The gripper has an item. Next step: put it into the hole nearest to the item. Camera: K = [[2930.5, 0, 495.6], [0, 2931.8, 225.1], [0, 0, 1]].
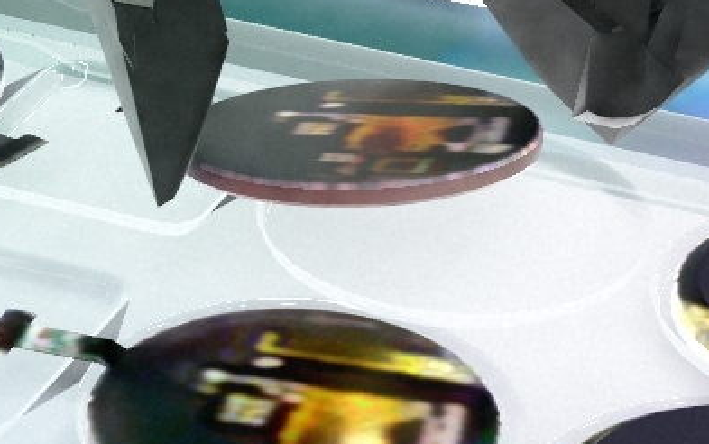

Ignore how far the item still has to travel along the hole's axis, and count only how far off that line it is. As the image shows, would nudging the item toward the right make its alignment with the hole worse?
No
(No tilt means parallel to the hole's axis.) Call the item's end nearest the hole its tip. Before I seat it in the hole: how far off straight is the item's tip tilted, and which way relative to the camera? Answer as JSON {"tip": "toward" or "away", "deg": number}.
{"tip": "toward", "deg": 10}
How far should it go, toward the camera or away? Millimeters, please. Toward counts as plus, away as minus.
+1.9 mm
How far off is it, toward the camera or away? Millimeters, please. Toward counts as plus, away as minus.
-1.9 mm
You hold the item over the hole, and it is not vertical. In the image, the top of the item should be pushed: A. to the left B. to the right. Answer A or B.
B
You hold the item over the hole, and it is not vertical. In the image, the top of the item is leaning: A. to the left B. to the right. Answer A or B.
A
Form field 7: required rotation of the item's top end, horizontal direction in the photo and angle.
Right, 5°
